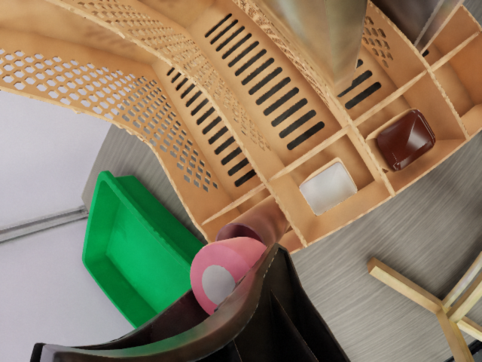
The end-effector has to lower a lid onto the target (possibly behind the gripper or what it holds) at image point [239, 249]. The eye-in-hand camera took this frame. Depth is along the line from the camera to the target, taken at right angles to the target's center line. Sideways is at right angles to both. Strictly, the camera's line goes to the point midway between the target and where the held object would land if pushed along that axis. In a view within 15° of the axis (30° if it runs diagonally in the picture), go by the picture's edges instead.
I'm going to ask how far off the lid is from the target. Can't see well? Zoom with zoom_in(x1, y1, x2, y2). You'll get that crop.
zoom_in(170, 172, 360, 362)
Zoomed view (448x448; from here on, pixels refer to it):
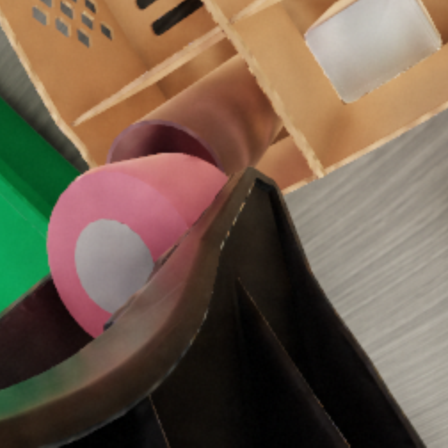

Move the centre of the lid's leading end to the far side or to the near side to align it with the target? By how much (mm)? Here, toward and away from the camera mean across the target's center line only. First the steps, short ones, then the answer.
Leading end at [177, 240], target at [163, 182]
Gap along the axis ≈ 32.8 mm
Pushed straight on, it lands at [219, 187]
Its miss has a component of 33.1 px to the near side
Scale that way ≈ 2.78 px/mm
Offset = 33.1 / 2.78 = 11.9 mm
Final answer: 11.9 mm to the far side

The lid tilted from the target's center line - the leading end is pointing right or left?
right

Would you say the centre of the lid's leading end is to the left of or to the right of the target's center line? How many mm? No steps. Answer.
13.6 mm right

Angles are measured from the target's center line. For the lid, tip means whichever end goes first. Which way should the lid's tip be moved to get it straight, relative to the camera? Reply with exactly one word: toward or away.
toward

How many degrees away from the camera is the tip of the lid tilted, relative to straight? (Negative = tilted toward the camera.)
3°
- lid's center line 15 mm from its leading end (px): [141, 256]
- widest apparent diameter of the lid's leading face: 176 px
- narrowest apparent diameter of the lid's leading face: 145 px
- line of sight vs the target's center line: 34°
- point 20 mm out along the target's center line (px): [134, 210]
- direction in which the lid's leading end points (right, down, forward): [0.55, 0.08, 0.83]
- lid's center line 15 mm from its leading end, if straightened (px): [151, 271]
